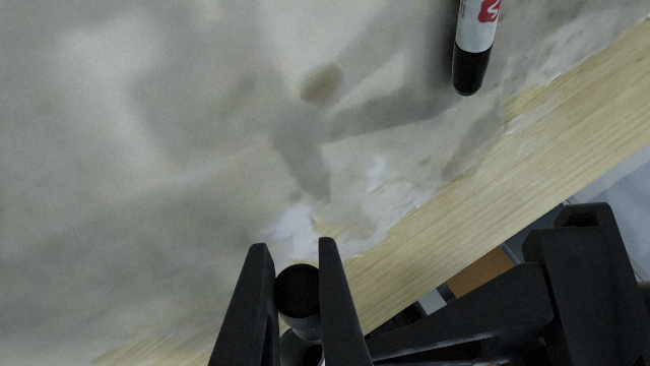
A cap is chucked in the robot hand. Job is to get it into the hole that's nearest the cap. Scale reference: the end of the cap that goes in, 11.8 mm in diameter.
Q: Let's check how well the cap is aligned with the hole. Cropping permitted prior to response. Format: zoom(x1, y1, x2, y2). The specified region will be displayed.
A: zoom(250, 226, 390, 366)
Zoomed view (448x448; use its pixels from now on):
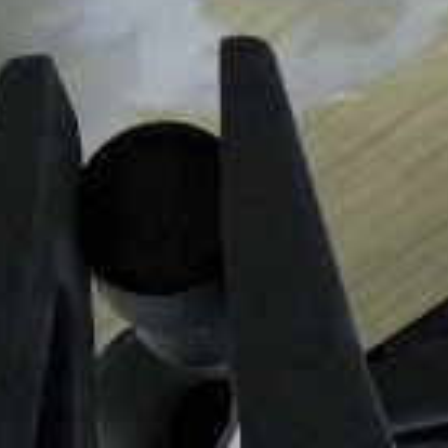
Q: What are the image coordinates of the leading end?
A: (200, 299)
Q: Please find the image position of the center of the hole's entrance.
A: (161, 399)
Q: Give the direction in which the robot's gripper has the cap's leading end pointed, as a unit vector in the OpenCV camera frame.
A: [0.11, 0.51, 0.85]
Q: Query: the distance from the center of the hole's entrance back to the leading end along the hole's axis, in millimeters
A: 1.2 mm
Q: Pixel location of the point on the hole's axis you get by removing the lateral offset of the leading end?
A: (157, 396)
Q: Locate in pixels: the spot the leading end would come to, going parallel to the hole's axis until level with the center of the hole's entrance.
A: (204, 303)
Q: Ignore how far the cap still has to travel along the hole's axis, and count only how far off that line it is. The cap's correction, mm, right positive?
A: -3.6 mm
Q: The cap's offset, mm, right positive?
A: 3.6 mm
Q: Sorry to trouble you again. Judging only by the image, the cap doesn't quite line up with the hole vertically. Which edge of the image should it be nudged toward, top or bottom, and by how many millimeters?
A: Bottom, 7.8 mm
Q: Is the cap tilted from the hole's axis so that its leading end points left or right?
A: Left
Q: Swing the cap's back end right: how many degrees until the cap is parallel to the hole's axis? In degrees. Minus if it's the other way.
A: -8
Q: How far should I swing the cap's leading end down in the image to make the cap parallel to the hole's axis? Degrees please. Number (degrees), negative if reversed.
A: -2
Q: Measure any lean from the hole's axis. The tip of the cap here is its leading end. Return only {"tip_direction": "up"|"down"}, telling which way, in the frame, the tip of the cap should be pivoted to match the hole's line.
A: {"tip_direction": "up"}
